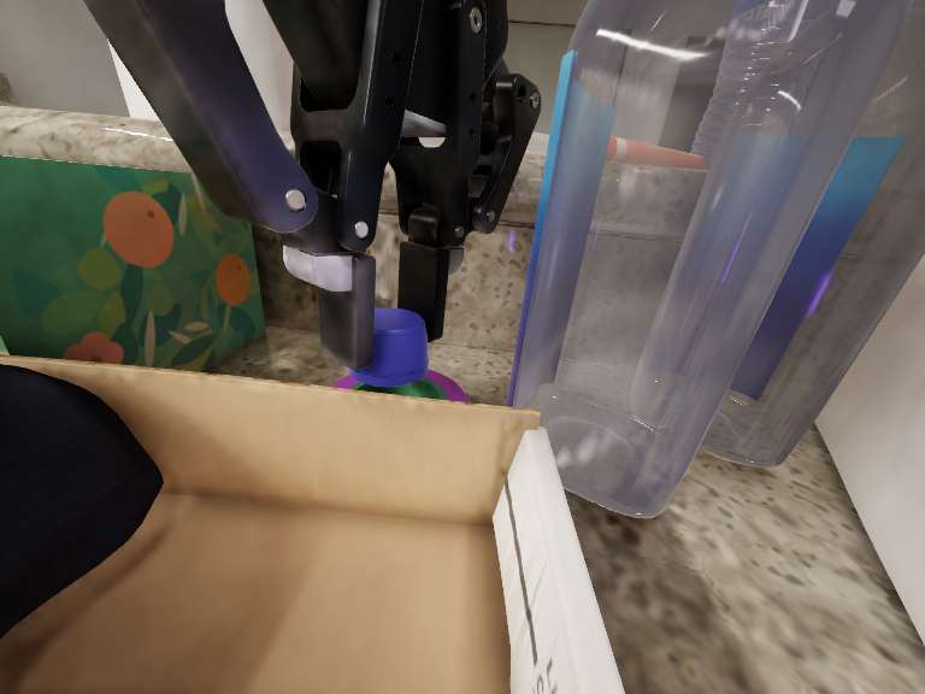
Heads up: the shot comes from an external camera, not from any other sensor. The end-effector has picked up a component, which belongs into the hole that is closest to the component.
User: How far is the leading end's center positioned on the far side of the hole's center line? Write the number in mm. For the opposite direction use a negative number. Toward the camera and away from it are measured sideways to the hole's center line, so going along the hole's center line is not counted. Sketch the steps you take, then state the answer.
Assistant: Leading end at (389, 368), hole at (396, 398)
Gap along the axis ≈ 11.8 mm
Pushed straight in, it lands at (389, 393)
Its miss has a component of 5.2 px to the far side
Scale that way ≈ 1.32 px/mm
Offset = 5.2 / 1.32 = 3.9 mm
Answer: +3.9
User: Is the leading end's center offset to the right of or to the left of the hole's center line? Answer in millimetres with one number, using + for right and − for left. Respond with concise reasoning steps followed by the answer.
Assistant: Leading end at (389, 368), hole at (396, 398)
Gap along the axis ≈ 11.8 mm
Pushed straight in, it lands at (389, 393)
Its miss has a component of 7.2 px left
Scale that way ≈ 2.47 px/mm
Offset = 7.2 / 2.47 = 2.9 mm
Answer: -2.9
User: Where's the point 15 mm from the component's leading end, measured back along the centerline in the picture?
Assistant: (389, 334)
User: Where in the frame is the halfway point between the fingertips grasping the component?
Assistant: (386, 344)
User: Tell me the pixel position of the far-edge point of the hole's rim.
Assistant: (396, 376)
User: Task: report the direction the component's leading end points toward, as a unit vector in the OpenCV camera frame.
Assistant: [-0.08, 0.91, 0.41]
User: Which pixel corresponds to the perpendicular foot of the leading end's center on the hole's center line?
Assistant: (396, 372)
